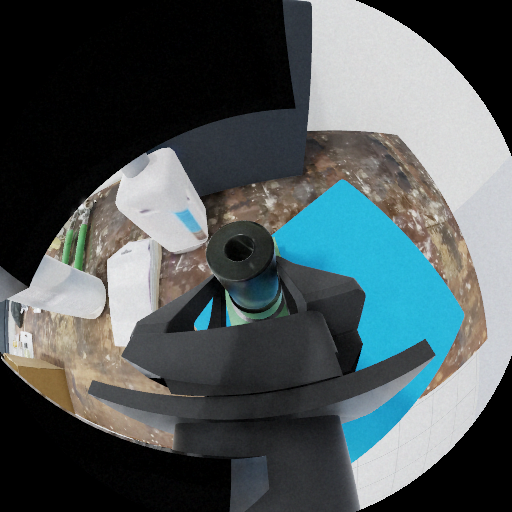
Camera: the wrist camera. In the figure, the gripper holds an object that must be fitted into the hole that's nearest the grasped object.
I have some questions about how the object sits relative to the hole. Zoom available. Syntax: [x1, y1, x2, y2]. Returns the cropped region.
[170, 220, 300, 350]
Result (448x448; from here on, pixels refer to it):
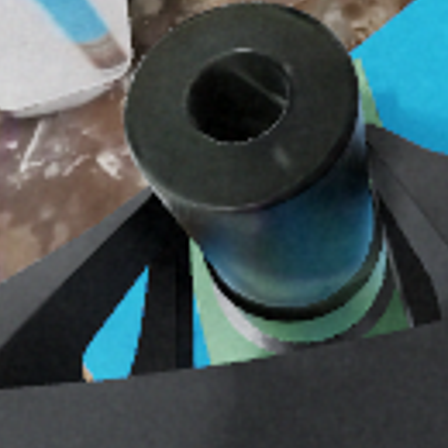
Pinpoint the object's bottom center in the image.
[302, 260]
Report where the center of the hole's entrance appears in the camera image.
[302, 260]
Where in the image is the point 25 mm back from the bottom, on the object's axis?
[289, 226]
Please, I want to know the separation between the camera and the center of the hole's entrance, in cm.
18.5 cm
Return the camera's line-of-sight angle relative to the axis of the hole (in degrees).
10
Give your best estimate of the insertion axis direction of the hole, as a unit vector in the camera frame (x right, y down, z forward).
[0.09, 0.35, 0.93]
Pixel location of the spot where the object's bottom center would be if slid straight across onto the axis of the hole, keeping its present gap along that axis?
[298, 253]
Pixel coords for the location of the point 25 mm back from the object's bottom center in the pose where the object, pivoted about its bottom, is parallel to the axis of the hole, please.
[293, 244]
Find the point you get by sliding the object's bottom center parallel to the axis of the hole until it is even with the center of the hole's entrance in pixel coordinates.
[306, 267]
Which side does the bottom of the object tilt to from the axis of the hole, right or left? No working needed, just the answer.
Right
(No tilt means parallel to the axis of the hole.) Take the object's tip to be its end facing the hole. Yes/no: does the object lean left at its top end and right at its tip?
yes
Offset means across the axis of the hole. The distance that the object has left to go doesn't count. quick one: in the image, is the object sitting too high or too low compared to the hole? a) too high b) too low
b
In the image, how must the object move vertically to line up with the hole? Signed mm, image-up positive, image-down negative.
+2 mm
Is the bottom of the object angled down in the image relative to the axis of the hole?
Yes
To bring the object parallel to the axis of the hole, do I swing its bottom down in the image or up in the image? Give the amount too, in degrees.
10° up
